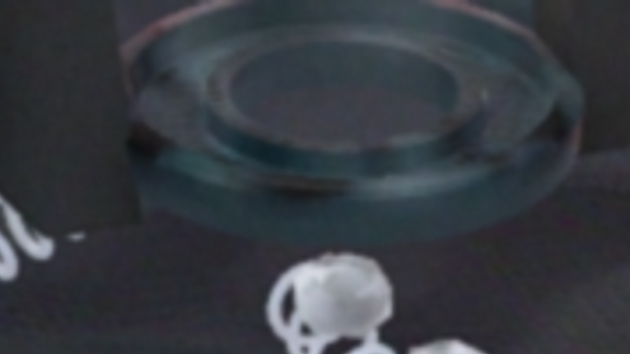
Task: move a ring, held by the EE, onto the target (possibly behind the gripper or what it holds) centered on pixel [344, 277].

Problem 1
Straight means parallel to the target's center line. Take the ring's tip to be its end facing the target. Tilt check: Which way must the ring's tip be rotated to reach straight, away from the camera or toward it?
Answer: The tip must be rotated 9° away from the camera.
